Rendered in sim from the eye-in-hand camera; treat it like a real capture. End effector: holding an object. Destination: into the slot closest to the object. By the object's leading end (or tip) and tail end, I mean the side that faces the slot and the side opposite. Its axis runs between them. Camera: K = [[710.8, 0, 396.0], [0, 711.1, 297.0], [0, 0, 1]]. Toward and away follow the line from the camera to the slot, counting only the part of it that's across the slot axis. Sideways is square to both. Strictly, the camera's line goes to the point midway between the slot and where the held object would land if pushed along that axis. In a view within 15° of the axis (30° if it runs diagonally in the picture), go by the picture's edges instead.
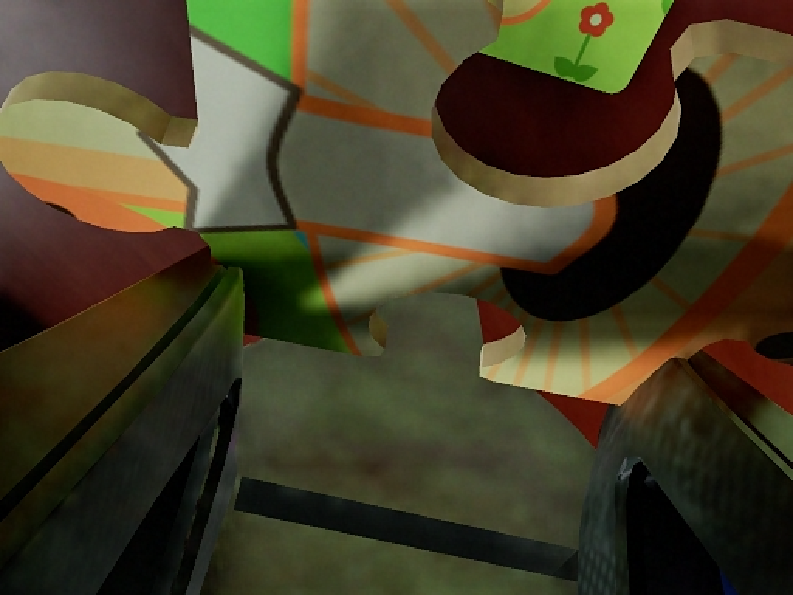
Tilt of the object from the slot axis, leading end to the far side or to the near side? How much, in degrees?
19° to the far side

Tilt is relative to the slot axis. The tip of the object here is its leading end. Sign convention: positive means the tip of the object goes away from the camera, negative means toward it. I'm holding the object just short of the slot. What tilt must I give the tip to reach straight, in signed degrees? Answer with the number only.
-19

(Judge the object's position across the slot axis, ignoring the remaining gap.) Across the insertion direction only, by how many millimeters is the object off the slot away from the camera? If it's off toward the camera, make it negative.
+1 mm

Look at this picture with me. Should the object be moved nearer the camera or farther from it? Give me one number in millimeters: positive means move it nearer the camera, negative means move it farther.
+1 mm
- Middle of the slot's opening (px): (417, 531)
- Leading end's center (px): (429, 357)
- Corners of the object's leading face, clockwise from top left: (224, 306), (627, 384), (628, 407), (217, 328)
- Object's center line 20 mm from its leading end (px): (487, 242)
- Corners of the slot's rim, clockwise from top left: (241, 476), (578, 549), (583, 583), (233, 510)
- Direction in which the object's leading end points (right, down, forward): [-0.17, 0.49, 0.85]
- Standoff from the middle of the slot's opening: 24 mm
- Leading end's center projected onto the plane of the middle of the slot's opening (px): (359, 487)
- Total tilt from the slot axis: 19°
